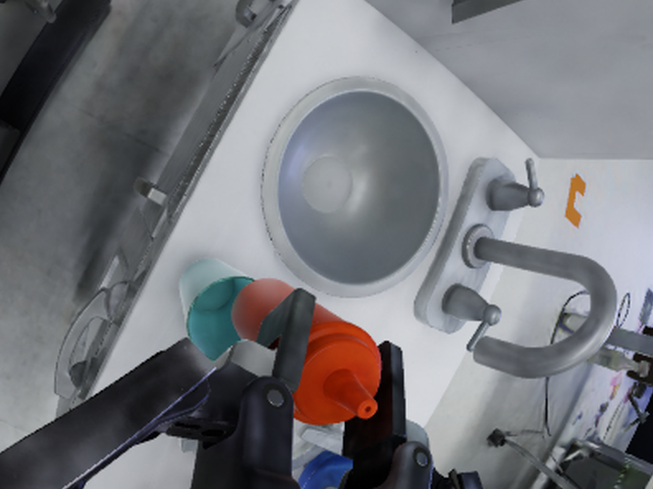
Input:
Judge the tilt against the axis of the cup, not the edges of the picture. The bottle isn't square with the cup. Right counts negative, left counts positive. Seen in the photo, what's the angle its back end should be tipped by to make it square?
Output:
-6°
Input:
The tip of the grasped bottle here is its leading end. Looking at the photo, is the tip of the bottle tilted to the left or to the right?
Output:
To the right.
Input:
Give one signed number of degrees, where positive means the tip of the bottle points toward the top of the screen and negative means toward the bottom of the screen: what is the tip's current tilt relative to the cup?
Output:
-6
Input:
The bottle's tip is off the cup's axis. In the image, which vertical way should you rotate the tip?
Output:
Up
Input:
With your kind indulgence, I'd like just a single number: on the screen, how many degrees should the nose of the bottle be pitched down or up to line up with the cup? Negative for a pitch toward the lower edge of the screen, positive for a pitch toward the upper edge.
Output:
+6°
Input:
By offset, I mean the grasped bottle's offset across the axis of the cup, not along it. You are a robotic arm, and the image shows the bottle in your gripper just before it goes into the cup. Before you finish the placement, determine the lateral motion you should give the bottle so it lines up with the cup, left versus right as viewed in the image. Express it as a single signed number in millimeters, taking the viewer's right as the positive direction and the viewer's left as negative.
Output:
-13.9 mm
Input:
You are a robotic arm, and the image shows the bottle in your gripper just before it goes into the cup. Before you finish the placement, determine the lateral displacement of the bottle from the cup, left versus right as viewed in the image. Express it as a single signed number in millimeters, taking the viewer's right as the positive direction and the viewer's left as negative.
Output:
+13.9 mm
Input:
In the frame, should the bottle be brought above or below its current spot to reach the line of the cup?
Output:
Below
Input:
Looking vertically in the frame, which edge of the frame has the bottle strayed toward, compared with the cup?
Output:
The top edge
